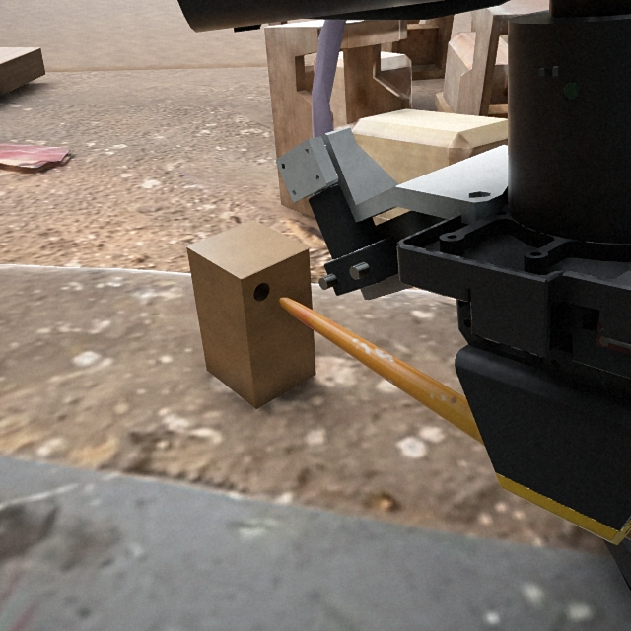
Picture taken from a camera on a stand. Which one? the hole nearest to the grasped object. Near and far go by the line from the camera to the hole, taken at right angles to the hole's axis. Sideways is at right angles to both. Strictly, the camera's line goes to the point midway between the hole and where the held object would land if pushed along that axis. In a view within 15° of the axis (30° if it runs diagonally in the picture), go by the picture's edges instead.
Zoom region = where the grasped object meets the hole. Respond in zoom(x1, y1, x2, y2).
zoom(210, 250, 320, 360)
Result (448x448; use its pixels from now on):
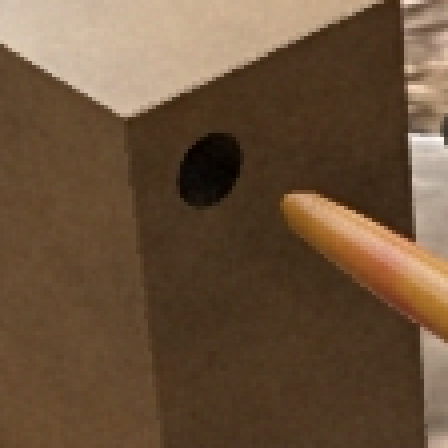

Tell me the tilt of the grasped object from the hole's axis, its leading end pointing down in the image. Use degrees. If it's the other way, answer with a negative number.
-1

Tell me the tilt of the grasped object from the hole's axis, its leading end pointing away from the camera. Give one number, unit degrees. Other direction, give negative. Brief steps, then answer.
If it were straight, the grasped object would be seen about 47° from end-on
It's seen about 50° from end-on
Its tail end leans 50 - 47 = 3° away from the camera, so its leading end points toward the camera
So: -3

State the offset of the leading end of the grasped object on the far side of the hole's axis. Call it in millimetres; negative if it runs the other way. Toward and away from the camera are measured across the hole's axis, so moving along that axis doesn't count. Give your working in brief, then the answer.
Leading end at [287, 201], hole at [210, 170]
Gap along the axis ≈ 5.7 mm
Pushed straight in, it lands at [254, 181]
Its miss has a component of 43.5 px away from the camera
Scale that way ≈ 6.58 px/mm
Offset = 43.5 / 6.58 = 6.6 mm
So: 6.6
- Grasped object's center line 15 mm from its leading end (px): [382, 261]
